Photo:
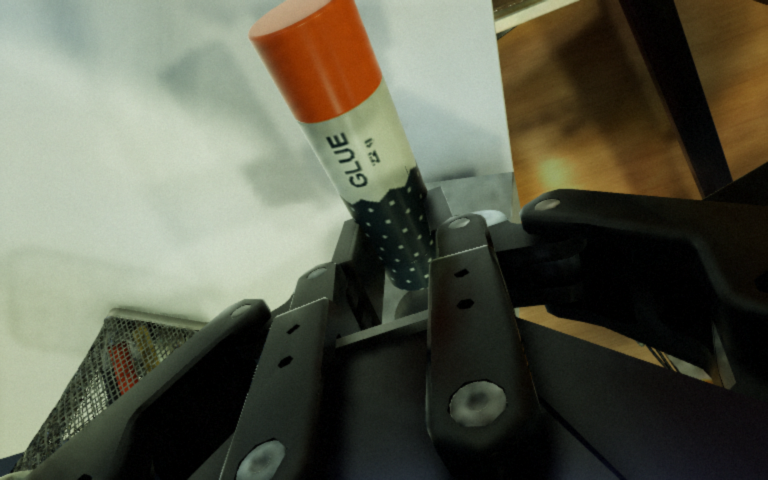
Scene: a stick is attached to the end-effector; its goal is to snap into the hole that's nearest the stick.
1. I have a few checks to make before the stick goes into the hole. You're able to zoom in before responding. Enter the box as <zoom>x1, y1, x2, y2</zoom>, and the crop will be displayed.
<zoom>190, 20, 650, 480</zoom>
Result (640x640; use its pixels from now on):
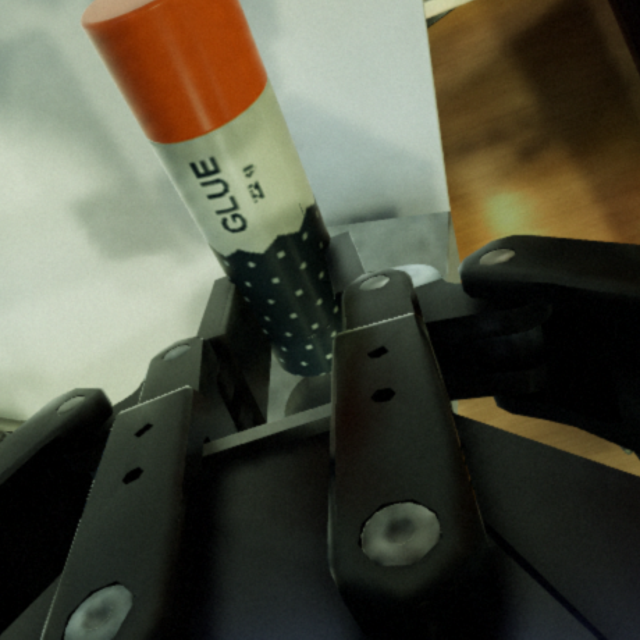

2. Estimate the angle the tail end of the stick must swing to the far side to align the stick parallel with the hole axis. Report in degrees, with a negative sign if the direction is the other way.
-1
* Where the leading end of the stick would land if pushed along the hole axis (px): (341, 388)
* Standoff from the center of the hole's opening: 24.5 mm
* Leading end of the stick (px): (317, 338)
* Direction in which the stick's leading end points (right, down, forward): [0.36, 0.65, 0.66]

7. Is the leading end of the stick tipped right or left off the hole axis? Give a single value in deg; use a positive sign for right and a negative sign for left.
+1

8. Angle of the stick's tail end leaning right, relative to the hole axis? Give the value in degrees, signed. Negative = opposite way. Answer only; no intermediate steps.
-1
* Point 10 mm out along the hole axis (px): (324, 387)
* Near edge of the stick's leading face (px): (334, 371)

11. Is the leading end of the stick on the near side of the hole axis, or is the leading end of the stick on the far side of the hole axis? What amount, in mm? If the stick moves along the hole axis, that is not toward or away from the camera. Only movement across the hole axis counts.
4.6 mm to the far side
